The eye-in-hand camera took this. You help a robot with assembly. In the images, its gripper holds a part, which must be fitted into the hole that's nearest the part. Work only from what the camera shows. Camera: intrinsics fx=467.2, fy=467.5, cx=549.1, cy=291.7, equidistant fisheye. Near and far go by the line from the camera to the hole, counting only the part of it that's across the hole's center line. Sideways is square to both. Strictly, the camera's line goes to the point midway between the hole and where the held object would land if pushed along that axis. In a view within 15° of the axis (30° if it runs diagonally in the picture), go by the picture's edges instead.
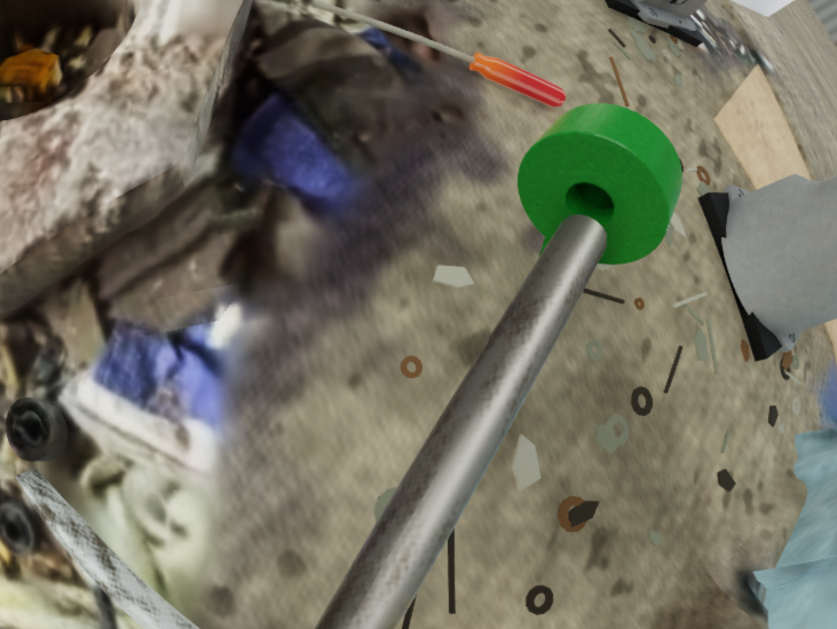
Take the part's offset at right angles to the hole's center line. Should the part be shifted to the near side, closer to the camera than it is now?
Yes

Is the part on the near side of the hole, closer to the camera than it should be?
No

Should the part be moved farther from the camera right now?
No

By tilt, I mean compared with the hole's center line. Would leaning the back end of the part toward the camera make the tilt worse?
No

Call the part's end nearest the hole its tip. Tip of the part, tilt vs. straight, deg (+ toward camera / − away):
5.9°

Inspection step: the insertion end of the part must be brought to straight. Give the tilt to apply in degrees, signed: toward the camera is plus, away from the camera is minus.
-5.9°

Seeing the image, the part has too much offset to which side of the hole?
The right

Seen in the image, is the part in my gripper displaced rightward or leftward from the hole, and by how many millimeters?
Rightward, 4.6 mm
